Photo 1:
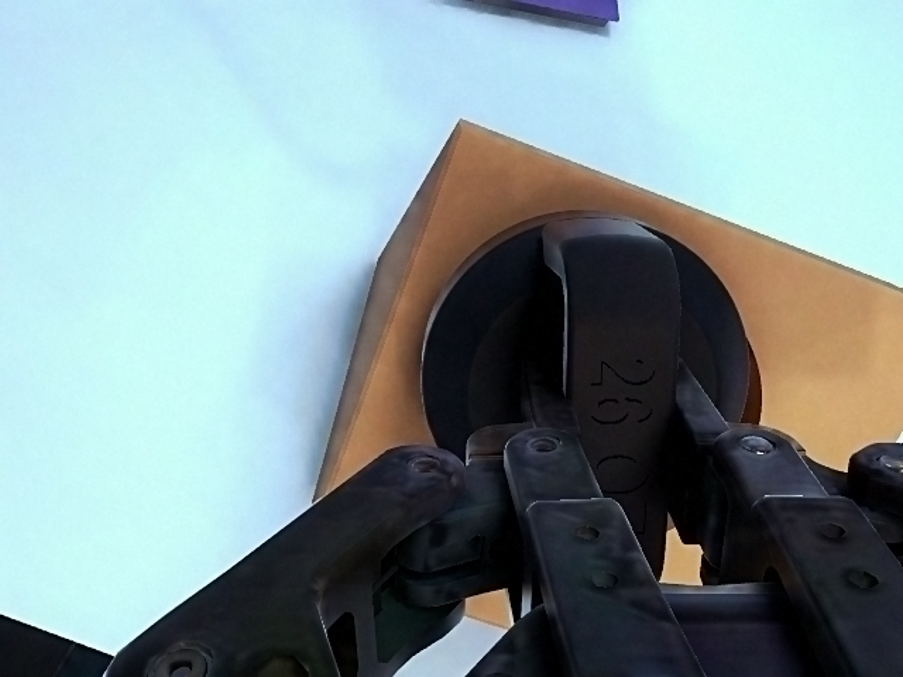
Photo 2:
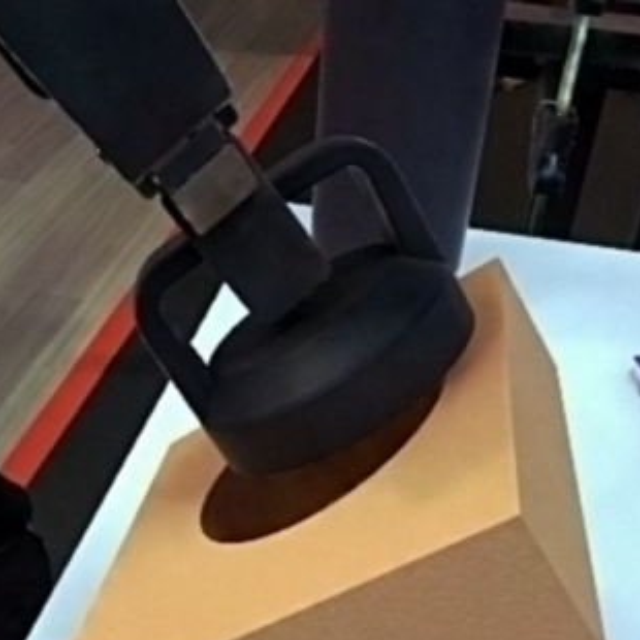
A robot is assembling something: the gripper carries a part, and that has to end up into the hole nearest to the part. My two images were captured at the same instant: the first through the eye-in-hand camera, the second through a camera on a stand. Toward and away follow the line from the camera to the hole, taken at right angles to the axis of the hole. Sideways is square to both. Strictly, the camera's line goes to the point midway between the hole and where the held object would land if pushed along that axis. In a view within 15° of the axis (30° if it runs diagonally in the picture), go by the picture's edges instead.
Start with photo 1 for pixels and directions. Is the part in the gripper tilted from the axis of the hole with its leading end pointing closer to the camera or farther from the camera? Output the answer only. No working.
Farther
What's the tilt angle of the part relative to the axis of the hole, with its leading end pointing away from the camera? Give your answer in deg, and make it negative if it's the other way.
2
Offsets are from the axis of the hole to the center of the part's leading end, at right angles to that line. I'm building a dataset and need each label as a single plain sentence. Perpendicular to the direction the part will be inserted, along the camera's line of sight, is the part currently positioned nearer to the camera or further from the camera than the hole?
It is positioned nearer to the camera.
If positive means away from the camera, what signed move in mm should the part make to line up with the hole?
+17.5 mm
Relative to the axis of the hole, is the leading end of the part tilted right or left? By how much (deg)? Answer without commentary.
Left, 2°
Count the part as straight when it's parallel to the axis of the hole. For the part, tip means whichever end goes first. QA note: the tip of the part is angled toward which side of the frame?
Left
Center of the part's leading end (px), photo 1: (575, 364)
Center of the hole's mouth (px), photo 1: (611, 412)
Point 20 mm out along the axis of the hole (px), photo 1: (626, 444)
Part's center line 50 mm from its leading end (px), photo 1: (615, 439)
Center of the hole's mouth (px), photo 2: (317, 441)
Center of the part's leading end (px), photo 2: (345, 385)
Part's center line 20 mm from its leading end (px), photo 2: (306, 321)
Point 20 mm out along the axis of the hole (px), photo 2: (273, 380)
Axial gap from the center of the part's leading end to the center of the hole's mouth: 4.5 mm
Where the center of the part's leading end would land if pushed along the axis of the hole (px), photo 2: (354, 398)
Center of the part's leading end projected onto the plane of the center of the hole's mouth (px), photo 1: (573, 358)
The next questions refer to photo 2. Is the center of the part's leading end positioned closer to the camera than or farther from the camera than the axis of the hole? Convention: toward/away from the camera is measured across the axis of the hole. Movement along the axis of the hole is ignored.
Farther
